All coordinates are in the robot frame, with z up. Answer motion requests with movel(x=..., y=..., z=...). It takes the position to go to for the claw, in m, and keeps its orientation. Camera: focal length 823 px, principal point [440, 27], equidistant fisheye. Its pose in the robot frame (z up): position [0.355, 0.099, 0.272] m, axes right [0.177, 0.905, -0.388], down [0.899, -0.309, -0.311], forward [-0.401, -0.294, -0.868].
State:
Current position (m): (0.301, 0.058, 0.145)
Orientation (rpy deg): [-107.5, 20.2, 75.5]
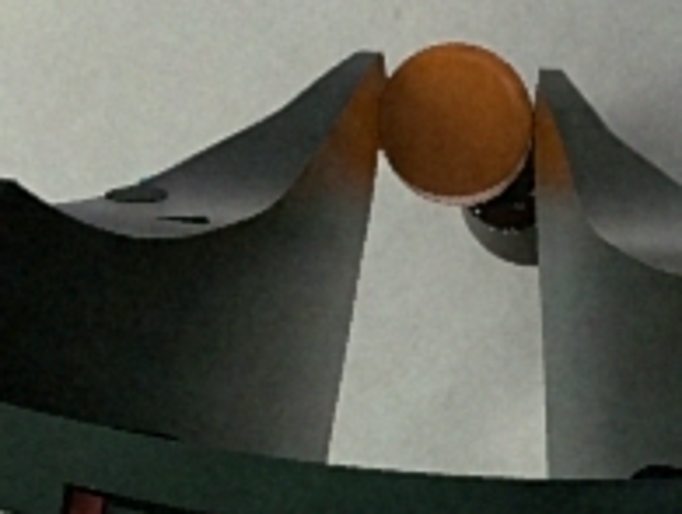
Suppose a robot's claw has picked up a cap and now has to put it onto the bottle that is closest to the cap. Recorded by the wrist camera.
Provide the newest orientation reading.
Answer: [-107.5, 20.2, 75.5]
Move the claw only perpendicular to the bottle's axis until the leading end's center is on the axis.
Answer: movel(x=0.301, y=0.055, z=0.145)
